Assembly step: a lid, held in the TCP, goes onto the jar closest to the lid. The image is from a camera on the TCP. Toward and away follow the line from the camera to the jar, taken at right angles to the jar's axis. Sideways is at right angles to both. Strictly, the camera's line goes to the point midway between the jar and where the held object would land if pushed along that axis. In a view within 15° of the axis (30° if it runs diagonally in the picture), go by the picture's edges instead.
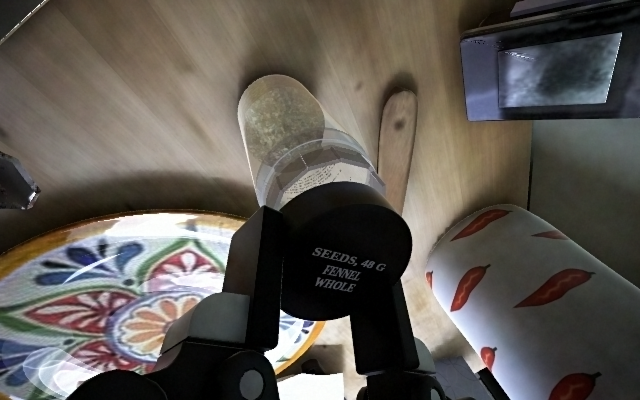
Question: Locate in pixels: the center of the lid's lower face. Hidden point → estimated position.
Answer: (330, 242)

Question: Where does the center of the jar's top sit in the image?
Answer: (331, 213)

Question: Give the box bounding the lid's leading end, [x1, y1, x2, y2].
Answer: [260, 180, 393, 292]

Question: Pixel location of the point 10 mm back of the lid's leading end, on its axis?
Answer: (340, 262)

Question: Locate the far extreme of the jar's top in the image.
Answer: (348, 249)

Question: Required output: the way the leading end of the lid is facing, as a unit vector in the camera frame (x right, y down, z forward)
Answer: [-0.29, -0.51, 0.81]

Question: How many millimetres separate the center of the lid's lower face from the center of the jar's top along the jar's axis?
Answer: 4.6 mm

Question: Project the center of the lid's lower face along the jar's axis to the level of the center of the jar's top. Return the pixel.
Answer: (326, 233)

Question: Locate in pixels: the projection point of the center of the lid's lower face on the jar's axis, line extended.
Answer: (336, 222)

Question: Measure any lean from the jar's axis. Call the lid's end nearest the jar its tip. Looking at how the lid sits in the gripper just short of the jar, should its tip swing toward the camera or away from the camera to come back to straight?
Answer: Its tip should swing 4° toward the camera.

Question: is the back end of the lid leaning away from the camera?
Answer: no

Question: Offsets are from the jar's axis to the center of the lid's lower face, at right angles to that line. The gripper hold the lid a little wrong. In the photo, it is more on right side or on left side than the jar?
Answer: Left side

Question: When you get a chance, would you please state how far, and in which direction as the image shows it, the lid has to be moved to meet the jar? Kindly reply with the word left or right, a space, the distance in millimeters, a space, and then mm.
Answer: right 4.7 mm

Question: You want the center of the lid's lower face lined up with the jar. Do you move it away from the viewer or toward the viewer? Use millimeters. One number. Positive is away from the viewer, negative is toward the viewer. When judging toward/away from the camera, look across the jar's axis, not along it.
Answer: -7.5

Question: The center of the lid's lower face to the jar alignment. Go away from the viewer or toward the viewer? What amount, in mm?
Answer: toward, 7.5 mm
